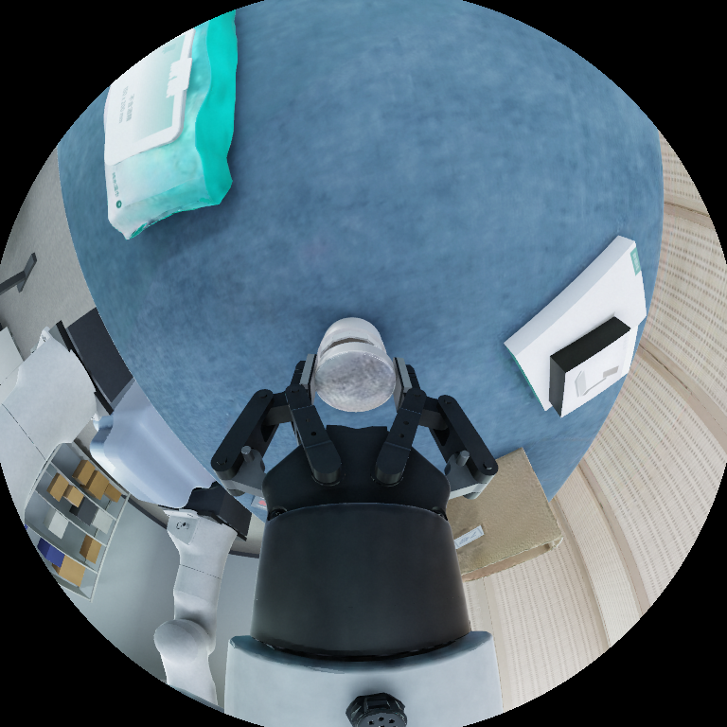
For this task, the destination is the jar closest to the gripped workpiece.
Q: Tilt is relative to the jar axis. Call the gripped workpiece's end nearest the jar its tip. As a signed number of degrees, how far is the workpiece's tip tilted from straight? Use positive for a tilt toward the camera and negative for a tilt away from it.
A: +4.1°

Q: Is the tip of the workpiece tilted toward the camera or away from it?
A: toward

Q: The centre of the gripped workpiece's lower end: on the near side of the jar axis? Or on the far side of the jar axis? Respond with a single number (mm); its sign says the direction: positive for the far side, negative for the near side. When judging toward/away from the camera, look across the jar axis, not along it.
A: 0

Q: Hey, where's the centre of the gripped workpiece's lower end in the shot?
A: [355, 374]

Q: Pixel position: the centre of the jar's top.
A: [351, 365]

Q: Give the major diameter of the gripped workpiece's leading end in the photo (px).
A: 79 px

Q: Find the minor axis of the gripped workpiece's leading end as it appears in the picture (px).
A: 60 px

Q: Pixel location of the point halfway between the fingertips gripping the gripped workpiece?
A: [355, 368]

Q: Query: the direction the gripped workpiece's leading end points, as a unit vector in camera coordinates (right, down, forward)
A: [-0.02, -0.62, 0.78]

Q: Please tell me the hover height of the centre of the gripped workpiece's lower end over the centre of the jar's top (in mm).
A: 12 mm

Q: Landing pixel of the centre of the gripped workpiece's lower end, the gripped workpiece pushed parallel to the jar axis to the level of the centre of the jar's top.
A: [355, 364]
